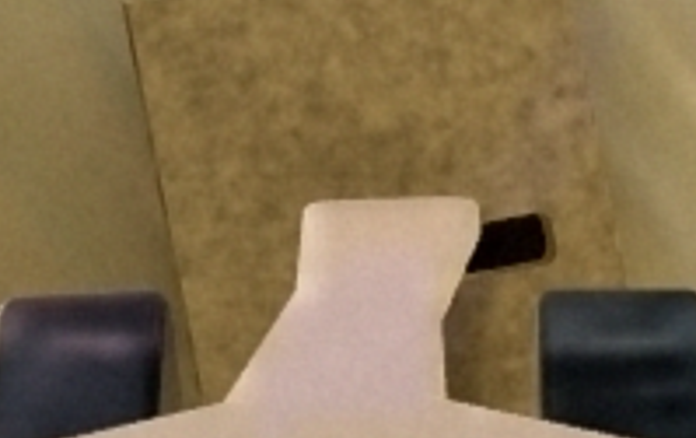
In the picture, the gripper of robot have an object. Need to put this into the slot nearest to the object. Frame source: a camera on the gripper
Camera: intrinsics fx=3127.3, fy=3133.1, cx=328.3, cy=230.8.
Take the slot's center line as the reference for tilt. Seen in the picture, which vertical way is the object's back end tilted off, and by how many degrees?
Down, 4°
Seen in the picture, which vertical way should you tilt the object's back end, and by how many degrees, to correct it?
Up, 4°
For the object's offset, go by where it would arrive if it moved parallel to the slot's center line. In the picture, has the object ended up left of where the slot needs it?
Yes
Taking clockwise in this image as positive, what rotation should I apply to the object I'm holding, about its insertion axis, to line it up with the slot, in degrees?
-10°
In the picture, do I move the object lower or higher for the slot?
Move it lower in the picture.
